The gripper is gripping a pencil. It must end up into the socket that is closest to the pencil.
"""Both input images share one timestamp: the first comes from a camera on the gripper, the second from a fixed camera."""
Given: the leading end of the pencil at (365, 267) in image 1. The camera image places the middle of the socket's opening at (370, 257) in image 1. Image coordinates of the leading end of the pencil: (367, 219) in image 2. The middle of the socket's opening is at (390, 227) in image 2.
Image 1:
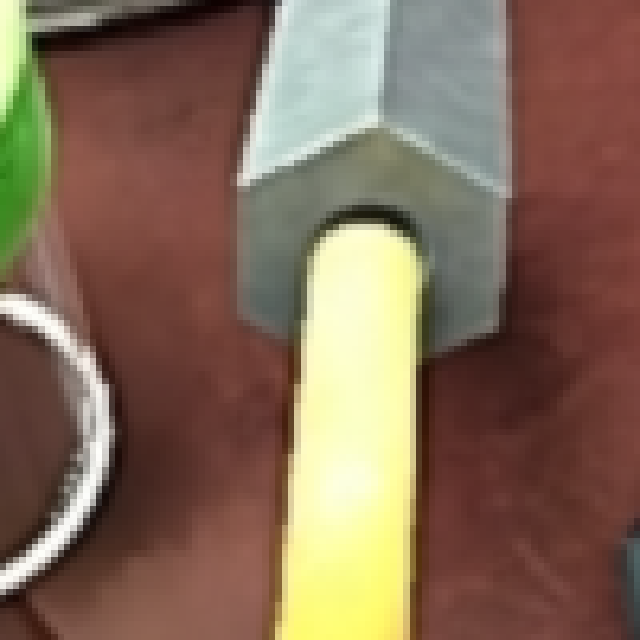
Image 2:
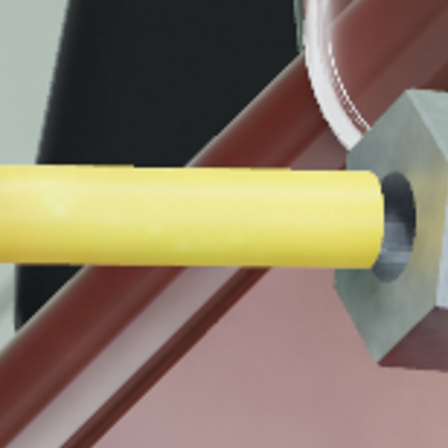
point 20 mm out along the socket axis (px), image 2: (203, 209)
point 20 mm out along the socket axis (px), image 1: (359, 376)
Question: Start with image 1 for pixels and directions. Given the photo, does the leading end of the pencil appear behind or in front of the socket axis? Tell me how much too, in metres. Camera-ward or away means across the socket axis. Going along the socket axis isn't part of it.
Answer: in front, 0.0004 m
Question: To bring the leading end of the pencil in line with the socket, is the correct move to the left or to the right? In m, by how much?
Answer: right, 0.0004 m
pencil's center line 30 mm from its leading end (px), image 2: (70, 215)
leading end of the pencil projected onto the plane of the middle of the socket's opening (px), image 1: (367, 253)
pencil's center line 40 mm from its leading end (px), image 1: (345, 594)
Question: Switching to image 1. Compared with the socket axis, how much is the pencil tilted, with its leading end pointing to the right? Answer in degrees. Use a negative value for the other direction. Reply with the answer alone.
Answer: -1
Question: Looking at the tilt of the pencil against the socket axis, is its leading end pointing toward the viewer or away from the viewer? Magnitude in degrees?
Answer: toward, 8°
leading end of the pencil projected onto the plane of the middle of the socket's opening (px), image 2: (392, 222)
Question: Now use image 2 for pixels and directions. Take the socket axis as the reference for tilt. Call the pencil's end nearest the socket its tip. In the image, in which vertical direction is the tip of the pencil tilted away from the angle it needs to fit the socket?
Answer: Up
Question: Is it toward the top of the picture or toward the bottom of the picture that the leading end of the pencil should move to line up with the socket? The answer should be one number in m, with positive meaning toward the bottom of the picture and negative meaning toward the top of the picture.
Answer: +0.0005
